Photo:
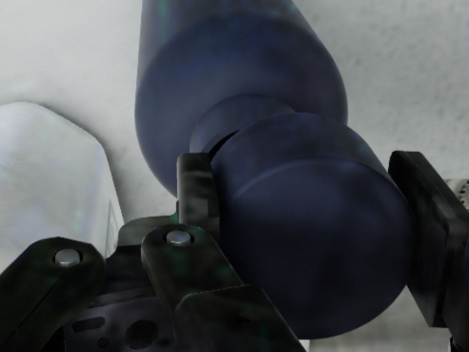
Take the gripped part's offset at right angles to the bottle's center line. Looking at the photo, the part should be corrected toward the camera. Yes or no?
No
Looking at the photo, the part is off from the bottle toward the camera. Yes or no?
Yes
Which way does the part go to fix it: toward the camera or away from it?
Away from the camera, 11 mm.
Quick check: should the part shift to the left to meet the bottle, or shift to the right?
It should shift to the left.
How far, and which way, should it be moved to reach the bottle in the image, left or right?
7 mm left
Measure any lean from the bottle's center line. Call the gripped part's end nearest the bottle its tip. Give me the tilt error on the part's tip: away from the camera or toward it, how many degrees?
Away from the camera, 2°
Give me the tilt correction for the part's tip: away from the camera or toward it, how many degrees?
Toward the camera, 2°
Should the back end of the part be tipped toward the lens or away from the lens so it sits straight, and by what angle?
Away from the lens, 2°
